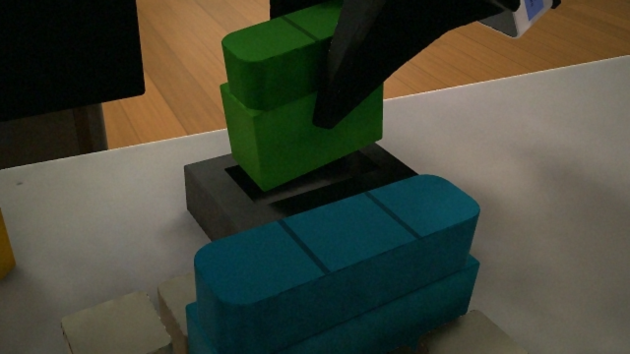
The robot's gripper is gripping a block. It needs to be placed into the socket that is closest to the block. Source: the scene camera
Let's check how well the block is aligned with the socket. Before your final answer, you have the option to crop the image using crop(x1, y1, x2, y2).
crop(140, 0, 490, 350)
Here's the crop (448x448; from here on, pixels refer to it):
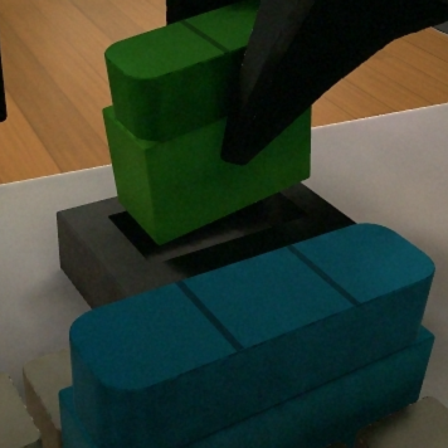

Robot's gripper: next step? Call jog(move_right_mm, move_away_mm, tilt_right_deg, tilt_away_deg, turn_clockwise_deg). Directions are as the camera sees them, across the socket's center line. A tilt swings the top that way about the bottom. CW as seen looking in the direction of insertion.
jog(-1.4, 2.0, 6, 7, 0)

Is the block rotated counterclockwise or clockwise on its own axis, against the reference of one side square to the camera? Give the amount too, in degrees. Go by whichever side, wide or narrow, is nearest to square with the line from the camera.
29.8° counterclockwise
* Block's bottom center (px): (215, 189)
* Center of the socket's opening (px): (209, 215)
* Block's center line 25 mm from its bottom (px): (210, 128)
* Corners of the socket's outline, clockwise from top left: (106, 216), (258, 175), (309, 215), (151, 264)
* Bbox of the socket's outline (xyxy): [106, 175, 309, 264]
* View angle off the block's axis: 52.9°
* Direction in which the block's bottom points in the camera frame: [0.05, 0.76, 0.64]

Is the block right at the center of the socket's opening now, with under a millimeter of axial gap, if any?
No
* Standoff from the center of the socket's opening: 12.3 mm
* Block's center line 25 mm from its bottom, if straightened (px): (219, 124)
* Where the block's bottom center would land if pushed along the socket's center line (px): (213, 218)
